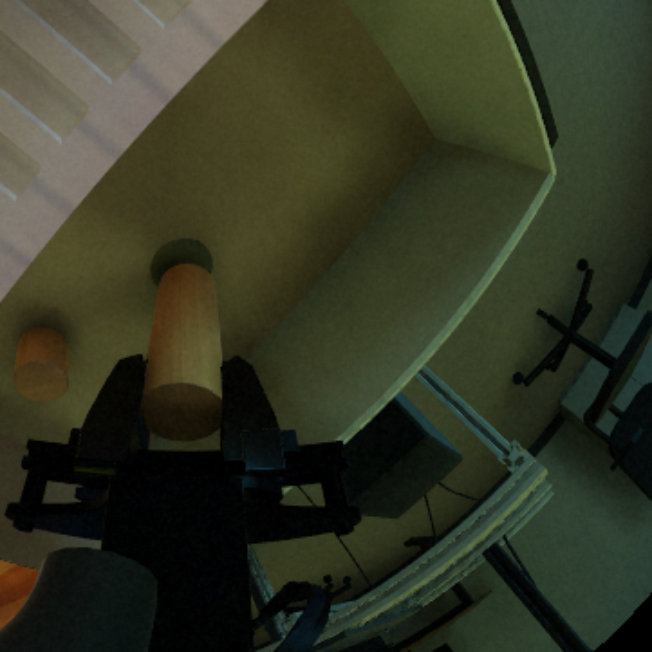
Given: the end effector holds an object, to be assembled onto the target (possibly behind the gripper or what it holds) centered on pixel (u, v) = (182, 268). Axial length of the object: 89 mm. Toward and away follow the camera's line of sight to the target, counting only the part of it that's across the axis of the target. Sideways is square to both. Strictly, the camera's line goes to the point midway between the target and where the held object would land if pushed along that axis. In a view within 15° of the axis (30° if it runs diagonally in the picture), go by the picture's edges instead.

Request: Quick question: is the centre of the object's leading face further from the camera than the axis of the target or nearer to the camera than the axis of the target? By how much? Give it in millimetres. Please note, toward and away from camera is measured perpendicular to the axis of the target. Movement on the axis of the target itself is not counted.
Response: 6.0 mm further
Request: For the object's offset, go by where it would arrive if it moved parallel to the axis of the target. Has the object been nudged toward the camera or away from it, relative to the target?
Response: Away from it
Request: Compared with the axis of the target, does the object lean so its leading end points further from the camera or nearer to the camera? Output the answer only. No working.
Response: Further
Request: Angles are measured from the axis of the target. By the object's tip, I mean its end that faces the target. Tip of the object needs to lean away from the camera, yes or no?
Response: No
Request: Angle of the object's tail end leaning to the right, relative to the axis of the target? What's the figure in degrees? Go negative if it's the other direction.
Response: -13
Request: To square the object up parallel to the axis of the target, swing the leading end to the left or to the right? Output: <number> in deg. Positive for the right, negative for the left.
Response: -13
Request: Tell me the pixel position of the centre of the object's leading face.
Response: (187, 288)
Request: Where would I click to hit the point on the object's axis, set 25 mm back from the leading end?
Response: (186, 314)
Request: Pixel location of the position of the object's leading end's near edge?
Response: (175, 265)
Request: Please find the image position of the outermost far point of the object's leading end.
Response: (197, 311)
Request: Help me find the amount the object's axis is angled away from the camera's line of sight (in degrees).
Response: 29
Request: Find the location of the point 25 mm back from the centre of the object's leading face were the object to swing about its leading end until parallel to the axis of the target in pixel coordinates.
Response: (200, 314)
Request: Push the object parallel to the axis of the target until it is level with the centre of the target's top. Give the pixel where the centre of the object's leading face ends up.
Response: (182, 279)
